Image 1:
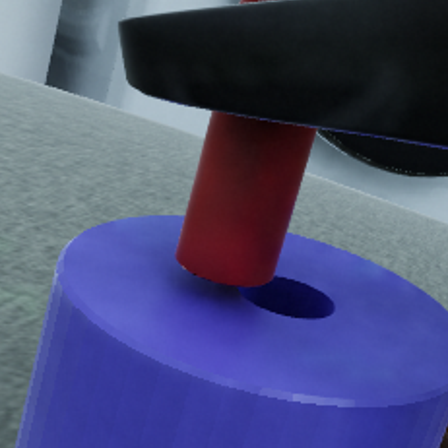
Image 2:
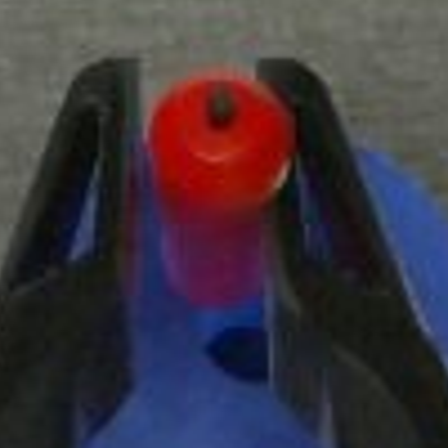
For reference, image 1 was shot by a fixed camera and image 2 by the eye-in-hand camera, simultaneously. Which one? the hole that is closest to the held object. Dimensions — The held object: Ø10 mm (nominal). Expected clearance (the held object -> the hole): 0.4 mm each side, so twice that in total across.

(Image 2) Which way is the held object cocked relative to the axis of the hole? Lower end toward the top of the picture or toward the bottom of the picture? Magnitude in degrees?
0.3 degrees down
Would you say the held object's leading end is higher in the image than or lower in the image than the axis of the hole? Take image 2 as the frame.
Higher
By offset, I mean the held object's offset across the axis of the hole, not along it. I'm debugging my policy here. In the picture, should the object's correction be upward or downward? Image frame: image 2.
Downward
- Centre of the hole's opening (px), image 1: [287, 296]
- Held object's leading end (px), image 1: [225, 267]
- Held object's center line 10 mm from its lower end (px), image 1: [248, 182]
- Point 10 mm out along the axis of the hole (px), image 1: [312, 217]
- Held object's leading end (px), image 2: [217, 260]
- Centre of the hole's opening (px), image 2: [257, 328]
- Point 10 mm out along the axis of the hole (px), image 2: [263, 307]
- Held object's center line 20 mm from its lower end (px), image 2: [218, 198]
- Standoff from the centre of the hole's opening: 2 mm
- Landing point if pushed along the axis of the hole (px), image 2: [216, 266]
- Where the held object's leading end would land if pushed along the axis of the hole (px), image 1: [219, 286]
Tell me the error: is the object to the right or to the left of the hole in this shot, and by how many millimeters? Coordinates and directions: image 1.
To the left, 7 millimeters
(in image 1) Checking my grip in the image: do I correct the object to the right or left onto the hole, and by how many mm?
Right, 7 mm
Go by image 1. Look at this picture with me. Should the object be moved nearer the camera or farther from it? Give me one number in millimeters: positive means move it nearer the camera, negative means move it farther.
-2 mm
